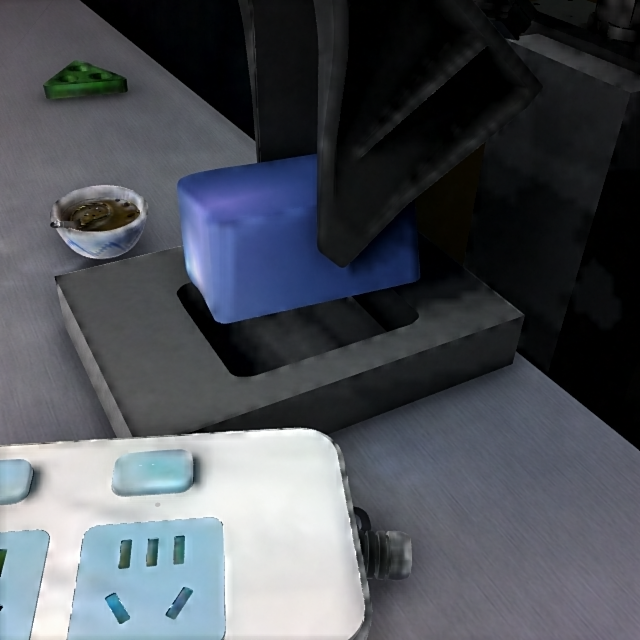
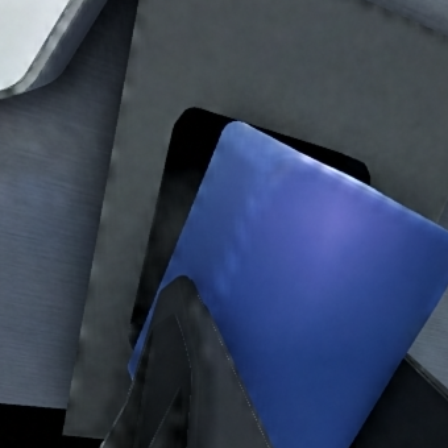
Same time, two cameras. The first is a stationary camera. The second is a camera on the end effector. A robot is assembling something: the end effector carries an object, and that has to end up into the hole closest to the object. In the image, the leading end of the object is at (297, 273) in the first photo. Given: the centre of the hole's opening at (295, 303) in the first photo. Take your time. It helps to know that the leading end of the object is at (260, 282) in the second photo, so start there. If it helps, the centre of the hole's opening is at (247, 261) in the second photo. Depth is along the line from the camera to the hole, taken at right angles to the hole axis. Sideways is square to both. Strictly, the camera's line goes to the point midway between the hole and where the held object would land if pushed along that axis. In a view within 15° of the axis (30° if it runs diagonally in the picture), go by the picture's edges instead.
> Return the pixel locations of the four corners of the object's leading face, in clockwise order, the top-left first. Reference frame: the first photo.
(182, 266), (360, 231), (424, 281), (216, 328)

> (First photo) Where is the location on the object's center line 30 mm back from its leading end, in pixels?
(291, 194)

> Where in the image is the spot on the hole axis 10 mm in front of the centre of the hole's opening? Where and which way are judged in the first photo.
(296, 281)

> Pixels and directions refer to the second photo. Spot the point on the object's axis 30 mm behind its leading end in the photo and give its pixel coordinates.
(307, 331)

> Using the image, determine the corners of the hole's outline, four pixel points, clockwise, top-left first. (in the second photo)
(178, 100), (378, 165), (296, 378), (124, 351)

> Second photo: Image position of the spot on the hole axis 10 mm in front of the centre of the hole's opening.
(253, 272)

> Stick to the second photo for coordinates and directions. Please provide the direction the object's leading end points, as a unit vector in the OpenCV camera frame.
[-0.39, -0.47, 0.79]

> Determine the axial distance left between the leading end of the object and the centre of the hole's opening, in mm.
11.0 mm

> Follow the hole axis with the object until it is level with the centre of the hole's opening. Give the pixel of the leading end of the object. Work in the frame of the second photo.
(253, 269)

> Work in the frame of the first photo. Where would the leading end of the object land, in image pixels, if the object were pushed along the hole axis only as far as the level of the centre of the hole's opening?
(297, 298)

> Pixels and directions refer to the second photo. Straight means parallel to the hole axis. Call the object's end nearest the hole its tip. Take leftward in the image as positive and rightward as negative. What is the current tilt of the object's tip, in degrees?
8°

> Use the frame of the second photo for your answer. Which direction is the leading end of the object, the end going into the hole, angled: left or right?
left

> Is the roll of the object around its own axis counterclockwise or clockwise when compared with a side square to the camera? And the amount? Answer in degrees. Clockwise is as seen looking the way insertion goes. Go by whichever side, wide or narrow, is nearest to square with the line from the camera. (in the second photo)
Counterclockwise, 25 degrees

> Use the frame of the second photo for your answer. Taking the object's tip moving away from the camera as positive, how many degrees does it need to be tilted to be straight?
8°

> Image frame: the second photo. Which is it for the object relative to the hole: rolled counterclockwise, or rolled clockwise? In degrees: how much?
Clockwise, 9 degrees

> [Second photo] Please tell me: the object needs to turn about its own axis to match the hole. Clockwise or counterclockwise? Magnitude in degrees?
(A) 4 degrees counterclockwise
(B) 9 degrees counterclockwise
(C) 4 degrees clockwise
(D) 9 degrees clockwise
B

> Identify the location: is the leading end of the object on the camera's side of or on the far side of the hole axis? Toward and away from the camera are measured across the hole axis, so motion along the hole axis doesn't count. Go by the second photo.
Far side
